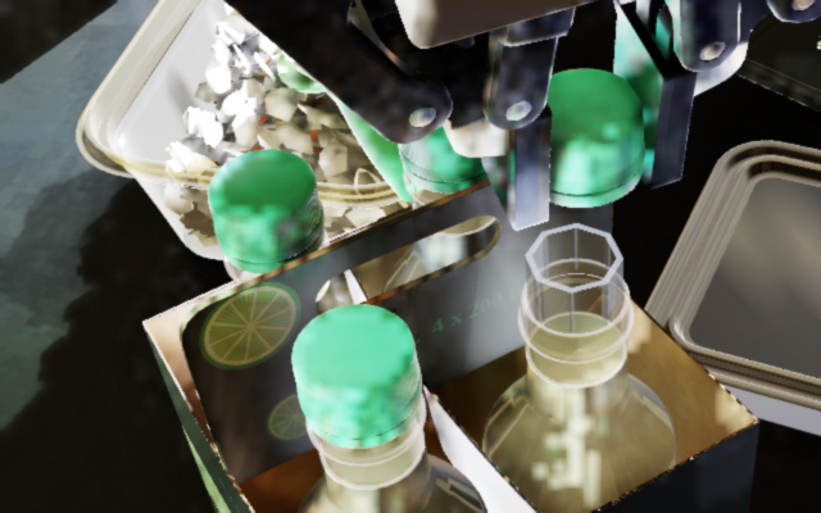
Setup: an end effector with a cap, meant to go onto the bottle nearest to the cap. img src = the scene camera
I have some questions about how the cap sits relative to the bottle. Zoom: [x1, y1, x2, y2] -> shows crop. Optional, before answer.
[430, 40, 740, 350]
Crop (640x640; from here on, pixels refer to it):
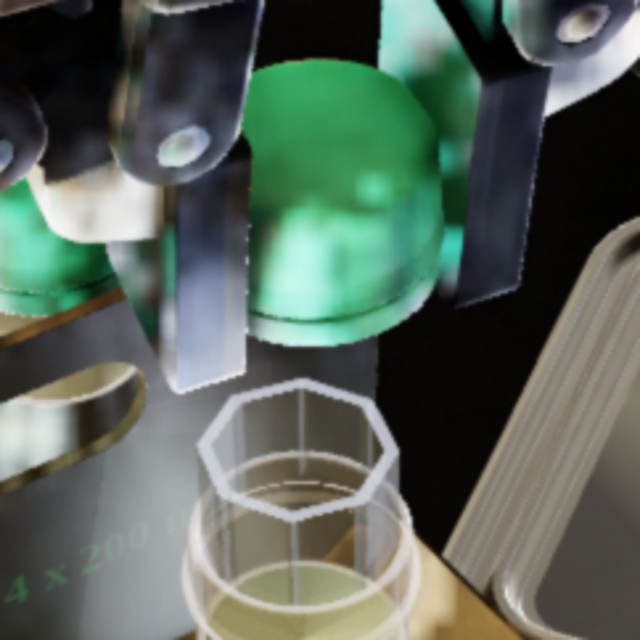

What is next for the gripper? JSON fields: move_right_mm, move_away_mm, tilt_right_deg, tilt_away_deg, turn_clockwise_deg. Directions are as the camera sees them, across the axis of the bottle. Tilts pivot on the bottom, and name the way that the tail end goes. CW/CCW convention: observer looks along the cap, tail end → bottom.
{"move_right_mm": -2.5, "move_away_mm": -12.9, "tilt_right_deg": 2, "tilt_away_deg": -1, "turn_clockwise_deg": 0}

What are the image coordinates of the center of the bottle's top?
(297, 448)

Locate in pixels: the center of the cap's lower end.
(317, 265)

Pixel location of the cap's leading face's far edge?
(316, 187)

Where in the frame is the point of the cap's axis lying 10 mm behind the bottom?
(313, 190)

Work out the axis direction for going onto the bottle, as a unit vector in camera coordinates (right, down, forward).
[0.10, 0.70, 0.71]

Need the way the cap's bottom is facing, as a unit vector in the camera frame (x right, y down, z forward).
[0.13, 0.71, 0.69]

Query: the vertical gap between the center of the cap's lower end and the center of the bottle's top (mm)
14

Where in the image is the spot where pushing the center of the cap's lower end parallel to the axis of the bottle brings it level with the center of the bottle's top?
(319, 361)
